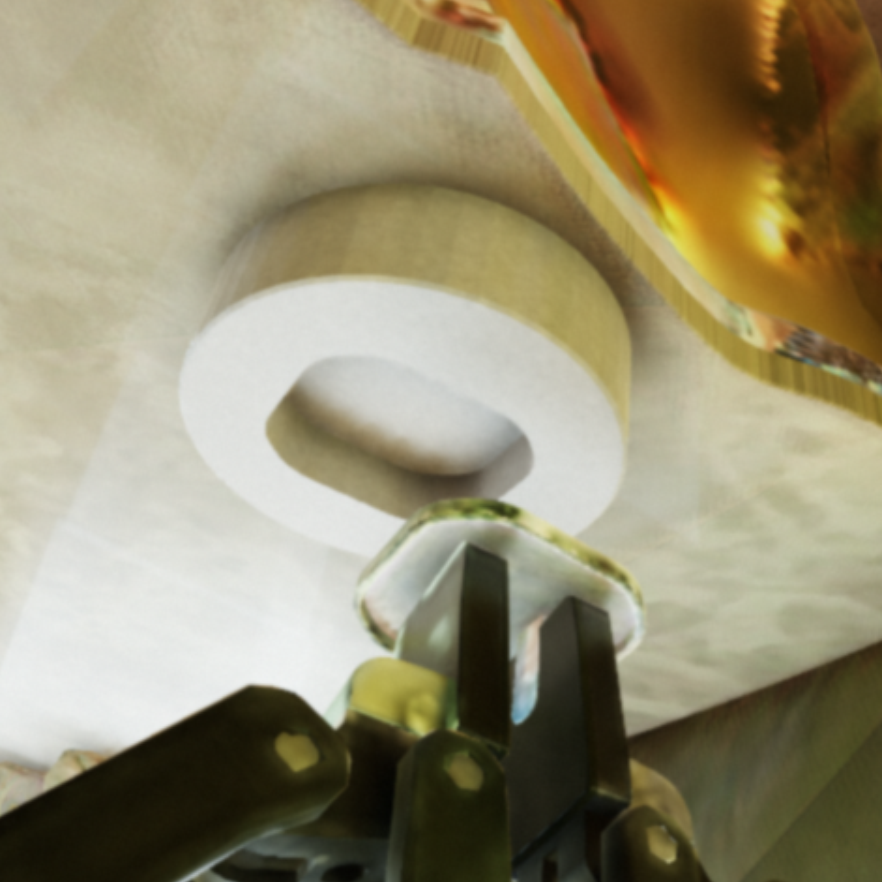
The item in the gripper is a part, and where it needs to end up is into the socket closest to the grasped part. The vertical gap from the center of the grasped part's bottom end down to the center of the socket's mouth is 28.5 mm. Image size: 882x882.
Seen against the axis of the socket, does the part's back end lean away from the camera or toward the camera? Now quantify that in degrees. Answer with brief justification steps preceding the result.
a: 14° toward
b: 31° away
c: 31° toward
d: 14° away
Leading end at [500, 602]
10 mm back along its center line: [495, 653]
If it were straight, that would be at [492, 662]
The difference has a component of 7.2 px toward the camera
At about 3.03 px/mm, that's 7.2 / 3.03 = 2.4 mm
Its back end leans asin(2.4 / 10) = 14° that way, so its leading end points away from the camera
Final answer: a

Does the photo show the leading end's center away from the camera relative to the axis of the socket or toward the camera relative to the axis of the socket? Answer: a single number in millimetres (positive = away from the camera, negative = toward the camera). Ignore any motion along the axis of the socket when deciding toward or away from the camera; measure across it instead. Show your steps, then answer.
Leading end at [500, 602], socket at [397, 447]
Gap along the axis ≈ 28.5 mm
Pushed straight in, it lands at [519, 453]
Its miss has a component of 15.7 px toward the camera
Scale that way ≈ 3.6 px/mm
Offset = 15.7 / 3.6 = 4.4 mm
Final answer: -4.4

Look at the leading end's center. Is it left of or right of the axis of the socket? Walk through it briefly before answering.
Leading end at [500, 602], socket at [397, 447]
Gap along the axis ≈ 28.5 mm
Pushed straight in, it lands at [519, 453]
Its miss has a component of 121.5 px right
Scale that way ≈ 5.96 px/mm
Offset = 121.5 / 5.96 = 20.4 mm
Final answer: Right
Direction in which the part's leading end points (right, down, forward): [0.10, -0.63, 0.77]
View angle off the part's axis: 47°
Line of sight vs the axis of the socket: 53°
